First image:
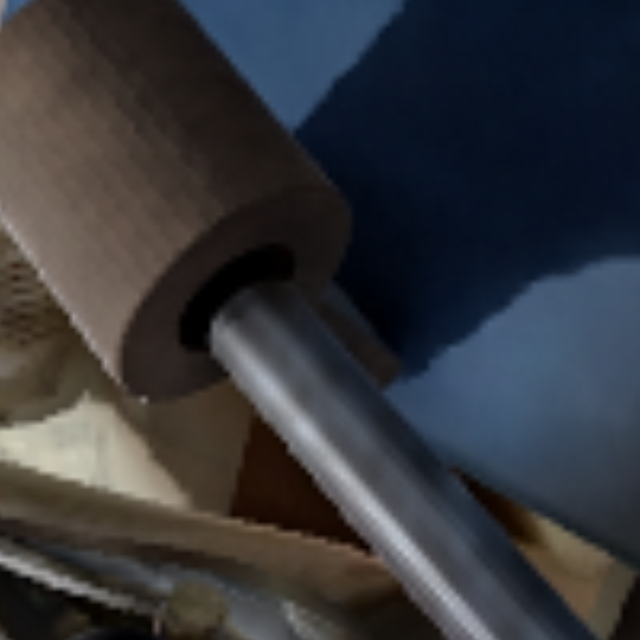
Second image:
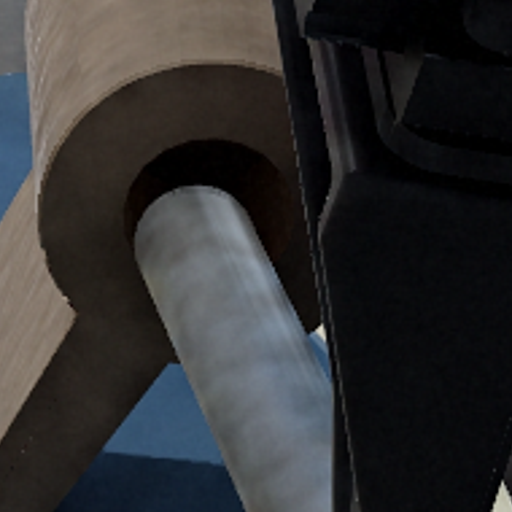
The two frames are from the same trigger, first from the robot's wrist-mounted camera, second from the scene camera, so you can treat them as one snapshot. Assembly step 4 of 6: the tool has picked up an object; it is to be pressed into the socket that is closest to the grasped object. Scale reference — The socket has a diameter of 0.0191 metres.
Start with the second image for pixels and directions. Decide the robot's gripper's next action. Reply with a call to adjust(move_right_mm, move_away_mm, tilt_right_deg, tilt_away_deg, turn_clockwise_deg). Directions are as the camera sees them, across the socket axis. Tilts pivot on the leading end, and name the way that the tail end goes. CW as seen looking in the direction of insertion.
adjust(2.1, -1.7, -7, 5, 0)
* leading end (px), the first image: (248, 314)
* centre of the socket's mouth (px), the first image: (236, 298)
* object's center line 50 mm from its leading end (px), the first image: (454, 559)
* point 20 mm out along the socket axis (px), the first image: (316, 399)
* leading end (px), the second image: (192, 238)
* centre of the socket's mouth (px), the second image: (208, 216)
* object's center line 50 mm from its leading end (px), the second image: (268, 403)
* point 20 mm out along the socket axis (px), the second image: (218, 296)
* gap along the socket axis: 1.7 mm
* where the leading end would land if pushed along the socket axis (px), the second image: (191, 232)
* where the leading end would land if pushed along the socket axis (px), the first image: (241, 305)
